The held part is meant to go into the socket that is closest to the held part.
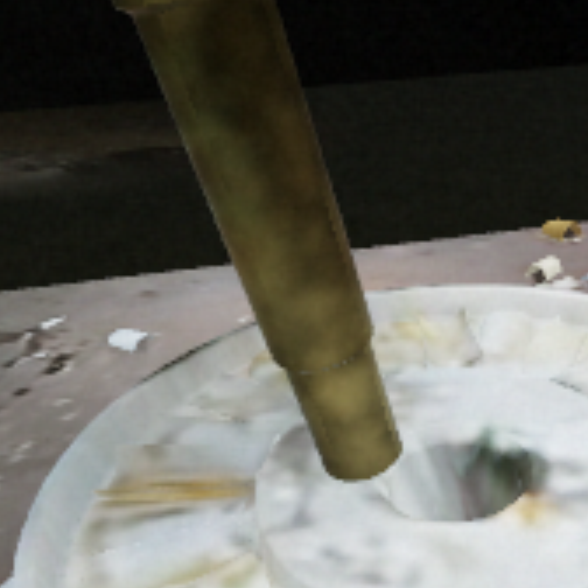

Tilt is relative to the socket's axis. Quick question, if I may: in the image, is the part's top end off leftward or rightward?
It is off 10° leftward.
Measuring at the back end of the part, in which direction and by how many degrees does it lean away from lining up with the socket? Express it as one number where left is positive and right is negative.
+10°
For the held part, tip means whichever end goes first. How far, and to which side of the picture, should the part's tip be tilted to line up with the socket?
10° to the left
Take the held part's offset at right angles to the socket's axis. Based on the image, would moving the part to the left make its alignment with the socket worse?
Yes
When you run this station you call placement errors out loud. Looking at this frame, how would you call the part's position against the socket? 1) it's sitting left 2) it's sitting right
1
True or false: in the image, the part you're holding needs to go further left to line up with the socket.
False
